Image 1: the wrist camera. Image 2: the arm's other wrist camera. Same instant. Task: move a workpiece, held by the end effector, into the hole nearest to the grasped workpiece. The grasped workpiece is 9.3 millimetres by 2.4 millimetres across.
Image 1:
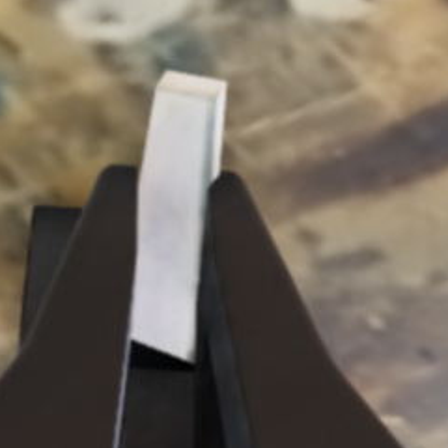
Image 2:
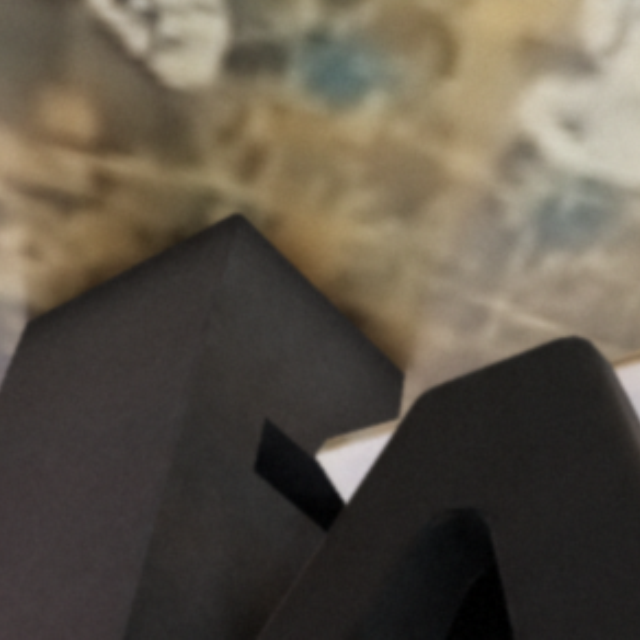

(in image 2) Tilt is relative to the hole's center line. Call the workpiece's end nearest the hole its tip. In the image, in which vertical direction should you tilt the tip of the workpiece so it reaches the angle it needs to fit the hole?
Down
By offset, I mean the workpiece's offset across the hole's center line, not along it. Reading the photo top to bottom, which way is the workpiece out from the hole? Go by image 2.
Toward the bottom
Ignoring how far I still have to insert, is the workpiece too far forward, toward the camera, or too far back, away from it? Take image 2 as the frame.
It's too far forward.
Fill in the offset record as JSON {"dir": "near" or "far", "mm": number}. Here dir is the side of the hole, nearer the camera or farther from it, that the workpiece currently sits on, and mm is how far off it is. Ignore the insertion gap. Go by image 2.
{"dir": "near", "mm": 1.3}
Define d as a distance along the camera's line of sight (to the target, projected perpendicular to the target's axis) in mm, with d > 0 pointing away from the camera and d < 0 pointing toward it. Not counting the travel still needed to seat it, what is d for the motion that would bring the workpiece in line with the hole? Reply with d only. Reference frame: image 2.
1.3
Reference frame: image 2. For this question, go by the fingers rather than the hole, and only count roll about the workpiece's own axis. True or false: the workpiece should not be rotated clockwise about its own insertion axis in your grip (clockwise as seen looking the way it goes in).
True
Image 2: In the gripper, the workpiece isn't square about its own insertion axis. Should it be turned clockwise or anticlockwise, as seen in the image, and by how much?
anticlockwise, 23°
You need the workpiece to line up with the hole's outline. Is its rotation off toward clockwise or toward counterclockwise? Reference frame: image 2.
It's off toward clockwise.
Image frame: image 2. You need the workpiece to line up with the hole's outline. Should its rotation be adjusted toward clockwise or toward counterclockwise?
It should be adjusted toward counterclockwise.
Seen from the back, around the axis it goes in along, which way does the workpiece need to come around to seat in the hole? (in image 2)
Counterclockwise
